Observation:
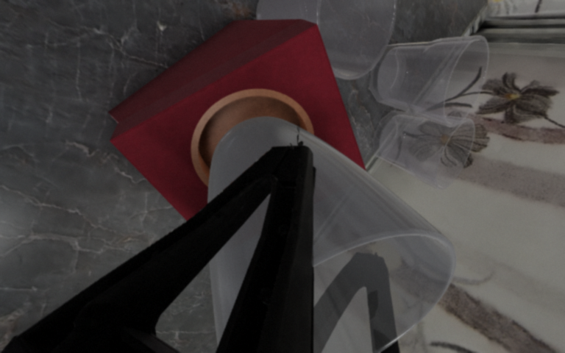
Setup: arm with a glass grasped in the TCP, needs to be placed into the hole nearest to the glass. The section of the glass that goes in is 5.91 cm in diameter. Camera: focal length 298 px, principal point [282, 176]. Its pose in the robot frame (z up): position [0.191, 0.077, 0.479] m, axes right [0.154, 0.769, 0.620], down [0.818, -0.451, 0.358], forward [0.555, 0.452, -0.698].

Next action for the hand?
Swing the glass's tail end 4 degrees to the left and 4 degrees toward the viewer, pivoting on its leading end. Then push it straight in.
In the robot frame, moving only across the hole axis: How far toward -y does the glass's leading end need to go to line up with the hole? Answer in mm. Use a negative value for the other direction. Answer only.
0.1
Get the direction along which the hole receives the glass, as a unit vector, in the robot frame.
[-0.02, 0.40, -0.91]
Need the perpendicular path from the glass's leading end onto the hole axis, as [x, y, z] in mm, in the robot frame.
[-0.8, -0.1, 0.0]
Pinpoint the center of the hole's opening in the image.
[255, 150]
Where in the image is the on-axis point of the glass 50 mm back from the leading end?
[292, 219]
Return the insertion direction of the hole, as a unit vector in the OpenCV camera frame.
[-0.26, -0.53, 0.81]
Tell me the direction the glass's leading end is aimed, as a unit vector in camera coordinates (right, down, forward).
[-0.34, -0.56, 0.76]
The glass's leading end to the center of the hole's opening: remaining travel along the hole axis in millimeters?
8.8 mm
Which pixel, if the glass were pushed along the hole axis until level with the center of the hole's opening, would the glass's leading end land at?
[256, 152]
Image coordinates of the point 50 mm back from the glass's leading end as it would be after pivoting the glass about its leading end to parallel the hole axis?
[283, 217]
